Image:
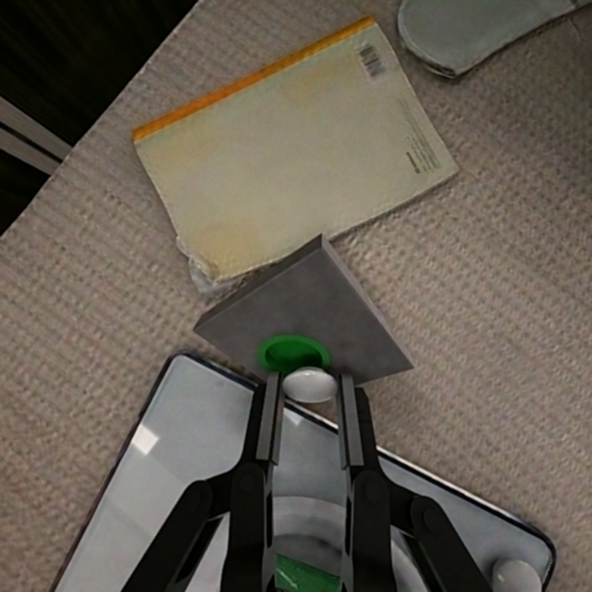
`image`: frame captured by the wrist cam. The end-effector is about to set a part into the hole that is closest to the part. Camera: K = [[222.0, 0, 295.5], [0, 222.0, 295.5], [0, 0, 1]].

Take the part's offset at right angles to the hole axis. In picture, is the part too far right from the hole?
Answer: Yes
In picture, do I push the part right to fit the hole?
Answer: No
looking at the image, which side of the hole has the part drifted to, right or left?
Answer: right
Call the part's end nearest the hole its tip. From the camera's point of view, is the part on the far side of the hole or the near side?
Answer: The far side
